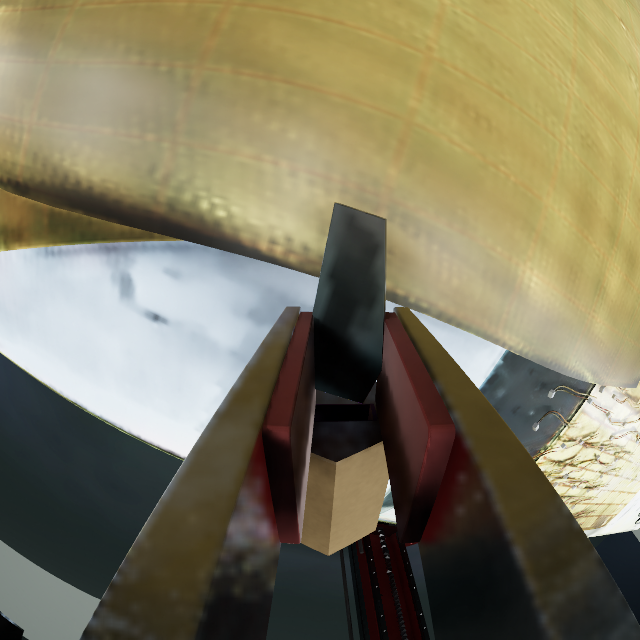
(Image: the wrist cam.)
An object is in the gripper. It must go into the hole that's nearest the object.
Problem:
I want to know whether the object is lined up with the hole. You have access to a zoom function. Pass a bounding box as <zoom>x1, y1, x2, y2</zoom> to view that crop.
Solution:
<zoom>130, 180, 460, 510</zoom>
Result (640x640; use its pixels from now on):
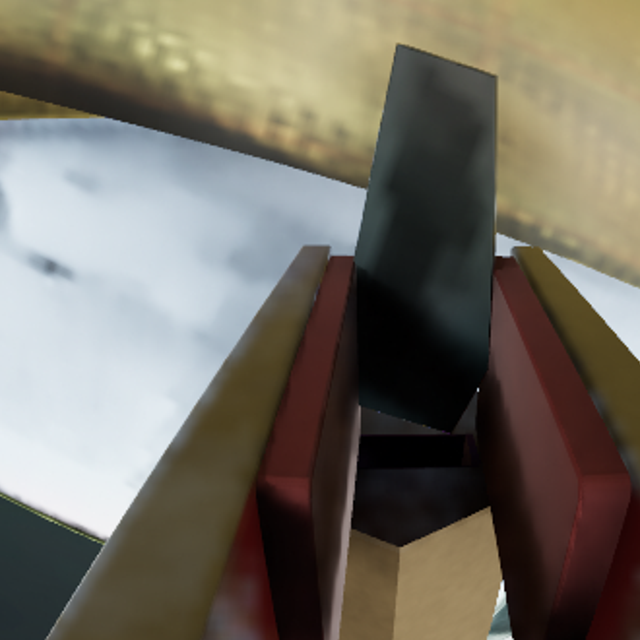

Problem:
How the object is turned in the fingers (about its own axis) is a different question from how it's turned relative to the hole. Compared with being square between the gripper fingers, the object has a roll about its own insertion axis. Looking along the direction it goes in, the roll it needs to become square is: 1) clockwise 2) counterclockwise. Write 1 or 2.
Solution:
2

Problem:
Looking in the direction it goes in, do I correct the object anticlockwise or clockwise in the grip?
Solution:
anticlockwise

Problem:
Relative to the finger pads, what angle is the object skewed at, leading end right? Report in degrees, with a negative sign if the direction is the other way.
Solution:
-2

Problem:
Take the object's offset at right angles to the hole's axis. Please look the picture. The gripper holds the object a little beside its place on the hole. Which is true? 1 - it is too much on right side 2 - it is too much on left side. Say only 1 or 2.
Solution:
1

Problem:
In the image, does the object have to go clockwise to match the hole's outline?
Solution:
No.

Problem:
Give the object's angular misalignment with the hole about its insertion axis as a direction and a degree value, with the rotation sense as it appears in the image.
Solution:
clockwise 17 deg

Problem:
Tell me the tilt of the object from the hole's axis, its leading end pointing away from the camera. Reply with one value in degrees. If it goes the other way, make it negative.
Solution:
0

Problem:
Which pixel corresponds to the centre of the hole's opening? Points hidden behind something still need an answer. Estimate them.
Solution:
[392, 450]

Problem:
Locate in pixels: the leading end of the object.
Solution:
[417, 423]

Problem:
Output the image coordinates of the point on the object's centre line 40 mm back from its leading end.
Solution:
[436, 81]

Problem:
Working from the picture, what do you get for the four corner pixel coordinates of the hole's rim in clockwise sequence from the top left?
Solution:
[315, 435], [465, 435], [473, 465], [312, 466]

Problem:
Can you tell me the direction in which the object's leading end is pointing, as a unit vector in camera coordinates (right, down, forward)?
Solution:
[-0.02, 0.94, 0.35]

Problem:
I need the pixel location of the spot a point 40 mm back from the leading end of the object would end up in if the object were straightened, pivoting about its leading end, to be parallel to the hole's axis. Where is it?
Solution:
[436, 81]

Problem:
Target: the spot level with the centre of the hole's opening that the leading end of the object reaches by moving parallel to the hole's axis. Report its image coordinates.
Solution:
[415, 452]
